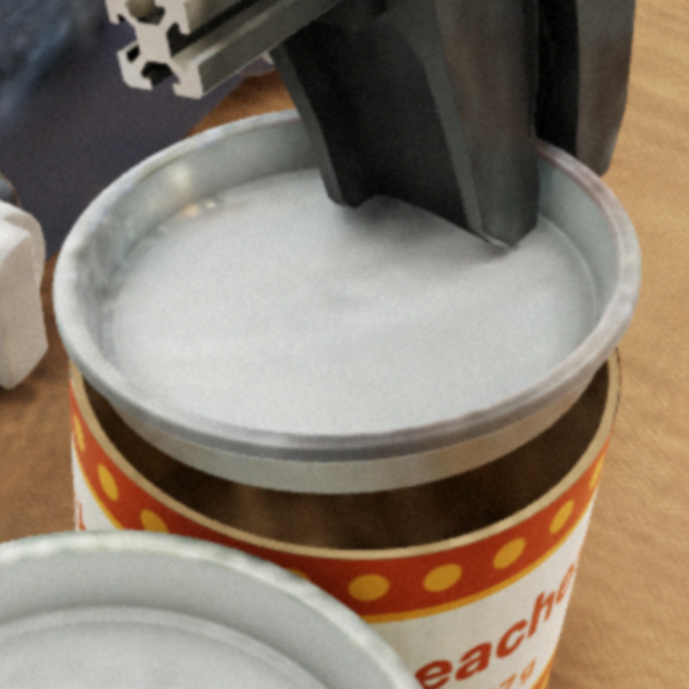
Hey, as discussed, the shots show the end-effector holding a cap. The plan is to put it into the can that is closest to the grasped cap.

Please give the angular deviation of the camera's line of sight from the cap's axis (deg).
52 deg
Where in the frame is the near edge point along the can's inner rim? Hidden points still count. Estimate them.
[323, 554]
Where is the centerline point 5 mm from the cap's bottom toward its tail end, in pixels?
[343, 286]
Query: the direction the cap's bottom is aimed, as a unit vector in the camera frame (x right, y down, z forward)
[0.10, 0.78, 0.61]
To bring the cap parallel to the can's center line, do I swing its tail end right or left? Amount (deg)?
right, 7 deg
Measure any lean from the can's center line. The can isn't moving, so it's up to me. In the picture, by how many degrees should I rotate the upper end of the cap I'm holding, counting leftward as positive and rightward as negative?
-7°
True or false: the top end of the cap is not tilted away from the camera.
False
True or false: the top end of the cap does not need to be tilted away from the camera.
True
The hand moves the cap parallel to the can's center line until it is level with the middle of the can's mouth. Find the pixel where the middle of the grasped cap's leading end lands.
[342, 356]
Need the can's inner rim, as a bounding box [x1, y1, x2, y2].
[80, 180, 608, 554]
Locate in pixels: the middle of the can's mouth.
[342, 349]
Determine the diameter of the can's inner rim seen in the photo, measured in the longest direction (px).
529 px
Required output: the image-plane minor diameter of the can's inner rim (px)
371 px
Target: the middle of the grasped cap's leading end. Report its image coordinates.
[345, 320]
